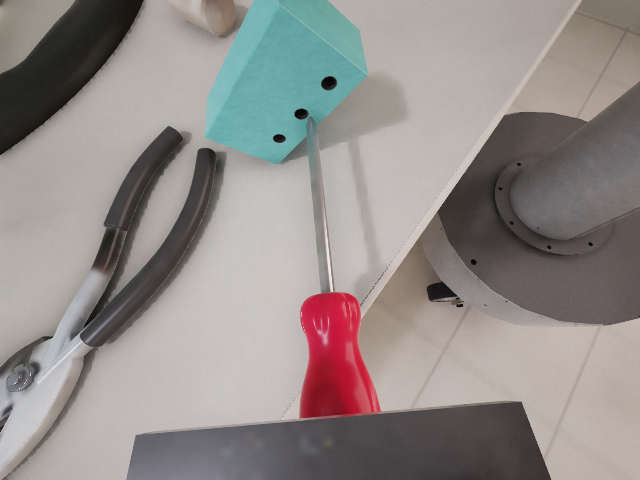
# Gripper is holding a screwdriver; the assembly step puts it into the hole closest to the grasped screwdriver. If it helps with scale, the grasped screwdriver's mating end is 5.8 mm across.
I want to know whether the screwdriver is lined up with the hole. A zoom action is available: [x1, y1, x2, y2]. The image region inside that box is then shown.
[260, 80, 360, 180]
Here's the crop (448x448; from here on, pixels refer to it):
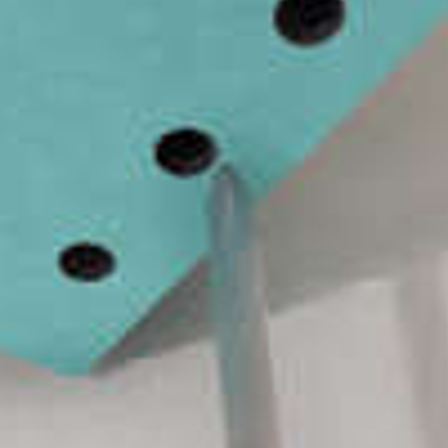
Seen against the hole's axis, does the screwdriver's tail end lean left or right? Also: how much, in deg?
0°
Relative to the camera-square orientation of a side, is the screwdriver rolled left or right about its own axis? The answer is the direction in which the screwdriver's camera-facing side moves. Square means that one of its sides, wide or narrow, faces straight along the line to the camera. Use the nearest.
right
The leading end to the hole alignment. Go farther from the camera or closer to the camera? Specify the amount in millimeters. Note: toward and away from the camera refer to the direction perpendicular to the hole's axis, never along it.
0.1 mm farther
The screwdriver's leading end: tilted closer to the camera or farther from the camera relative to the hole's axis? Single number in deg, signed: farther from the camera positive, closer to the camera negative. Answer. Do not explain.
+1
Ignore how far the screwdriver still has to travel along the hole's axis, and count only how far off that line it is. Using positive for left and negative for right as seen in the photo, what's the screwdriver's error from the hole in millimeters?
-4.4 mm
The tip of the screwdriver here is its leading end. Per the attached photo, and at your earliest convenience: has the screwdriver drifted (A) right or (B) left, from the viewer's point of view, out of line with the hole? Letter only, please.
A
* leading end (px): (224, 165)
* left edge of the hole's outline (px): (156, 155)
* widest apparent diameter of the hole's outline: 59 px
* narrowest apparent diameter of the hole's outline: 45 px
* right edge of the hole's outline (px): (214, 150)
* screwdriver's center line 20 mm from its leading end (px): (238, 305)
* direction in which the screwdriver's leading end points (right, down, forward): [-0.09, -0.93, 0.35]
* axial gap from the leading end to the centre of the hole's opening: 2.4 mm
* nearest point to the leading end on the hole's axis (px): (186, 169)
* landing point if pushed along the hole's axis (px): (223, 149)
